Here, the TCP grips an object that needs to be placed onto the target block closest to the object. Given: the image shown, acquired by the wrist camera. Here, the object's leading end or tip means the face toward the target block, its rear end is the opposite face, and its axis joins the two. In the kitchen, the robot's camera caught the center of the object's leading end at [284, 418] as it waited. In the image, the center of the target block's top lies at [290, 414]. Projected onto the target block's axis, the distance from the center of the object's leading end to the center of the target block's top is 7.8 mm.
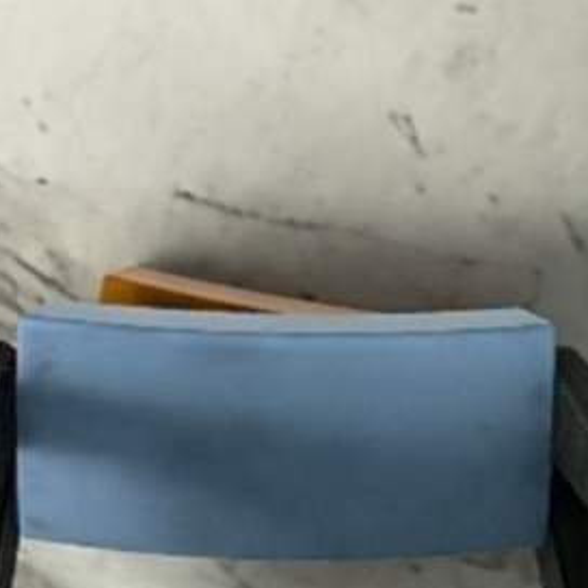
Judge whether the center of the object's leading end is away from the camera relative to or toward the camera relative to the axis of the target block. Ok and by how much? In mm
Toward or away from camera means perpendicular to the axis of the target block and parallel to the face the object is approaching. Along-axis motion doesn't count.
Toward, 1.6 mm
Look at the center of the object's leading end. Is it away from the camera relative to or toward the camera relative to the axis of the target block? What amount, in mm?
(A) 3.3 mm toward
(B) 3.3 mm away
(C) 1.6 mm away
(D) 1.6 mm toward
D
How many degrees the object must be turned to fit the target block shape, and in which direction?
9° clockwise
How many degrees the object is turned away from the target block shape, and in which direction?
9° counterclockwise
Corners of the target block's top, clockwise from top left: [101, 271], [522, 343], [481, 531], [68, 457]
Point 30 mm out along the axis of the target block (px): [273, 491]
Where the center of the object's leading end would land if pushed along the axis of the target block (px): [288, 402]
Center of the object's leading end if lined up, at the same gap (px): [287, 430]
